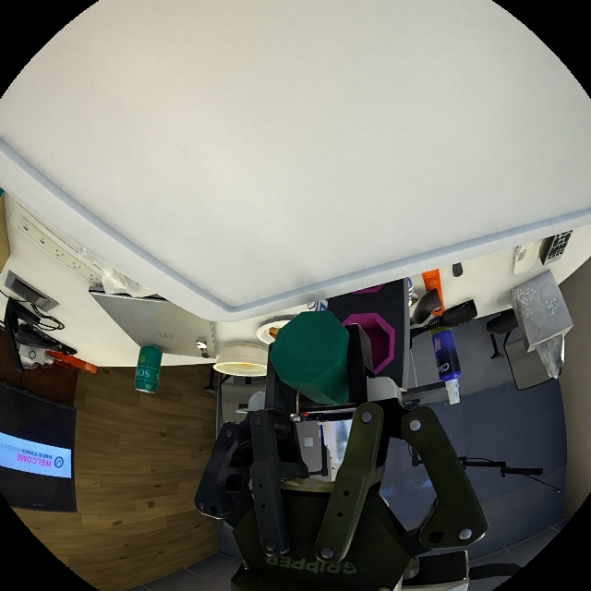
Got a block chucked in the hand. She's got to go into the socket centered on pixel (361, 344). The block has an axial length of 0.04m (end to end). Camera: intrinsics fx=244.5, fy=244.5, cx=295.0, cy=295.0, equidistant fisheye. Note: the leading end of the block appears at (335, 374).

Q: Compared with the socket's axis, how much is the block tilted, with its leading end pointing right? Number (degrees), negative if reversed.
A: -2
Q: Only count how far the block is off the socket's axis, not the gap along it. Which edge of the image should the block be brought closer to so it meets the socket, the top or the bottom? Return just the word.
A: top
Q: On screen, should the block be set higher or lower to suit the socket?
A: higher
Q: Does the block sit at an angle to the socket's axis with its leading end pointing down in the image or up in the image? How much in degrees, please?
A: Down, 12°
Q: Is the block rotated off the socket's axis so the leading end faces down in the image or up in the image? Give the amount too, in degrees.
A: Down, 12°
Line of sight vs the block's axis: 29°
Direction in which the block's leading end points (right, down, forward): [0.47, 0.60, 0.65]
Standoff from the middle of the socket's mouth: 30.7 mm
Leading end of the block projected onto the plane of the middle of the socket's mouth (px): (351, 380)
